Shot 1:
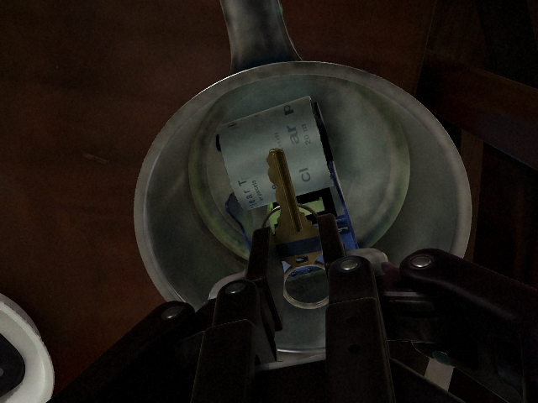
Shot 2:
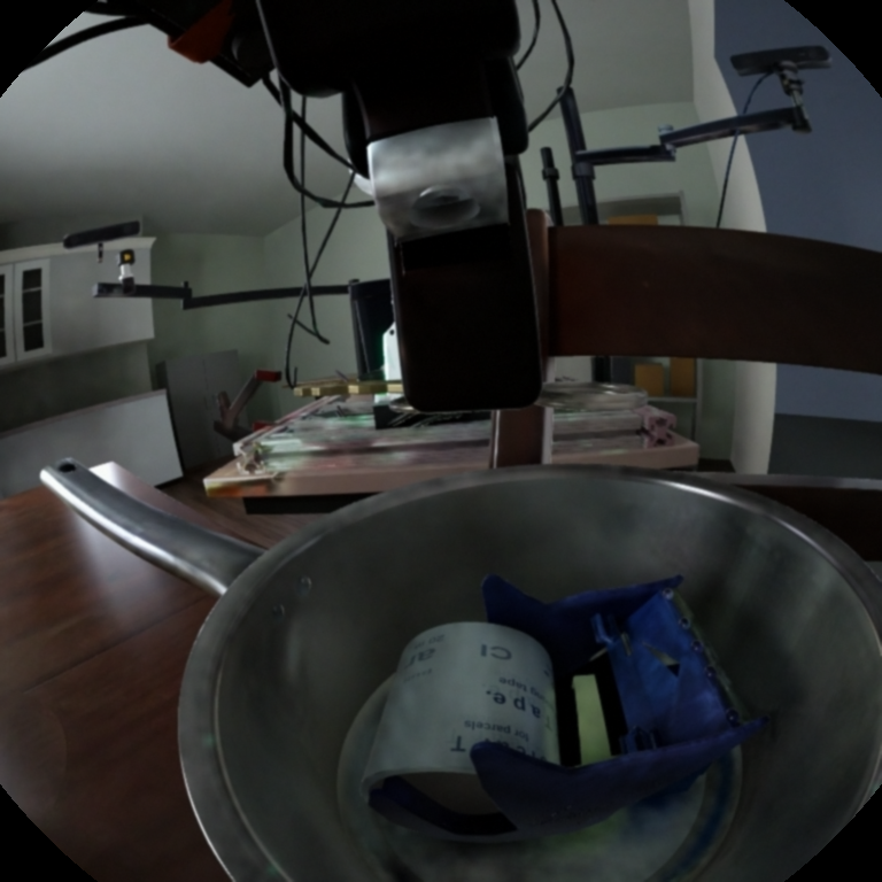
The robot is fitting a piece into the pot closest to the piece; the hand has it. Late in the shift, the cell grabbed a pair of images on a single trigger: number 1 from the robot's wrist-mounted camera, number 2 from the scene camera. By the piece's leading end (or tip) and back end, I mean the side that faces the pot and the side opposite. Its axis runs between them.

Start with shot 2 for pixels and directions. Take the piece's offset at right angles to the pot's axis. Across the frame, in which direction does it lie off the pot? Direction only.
left

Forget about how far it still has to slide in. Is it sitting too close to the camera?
No

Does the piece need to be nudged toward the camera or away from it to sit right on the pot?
Toward it

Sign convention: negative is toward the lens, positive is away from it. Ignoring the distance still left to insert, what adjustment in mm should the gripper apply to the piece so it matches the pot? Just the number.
-1.7

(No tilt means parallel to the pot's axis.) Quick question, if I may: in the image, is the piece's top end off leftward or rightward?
It is off 3° rightward.

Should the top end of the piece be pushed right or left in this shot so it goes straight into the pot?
Left.

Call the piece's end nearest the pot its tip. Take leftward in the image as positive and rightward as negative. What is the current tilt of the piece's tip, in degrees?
3°
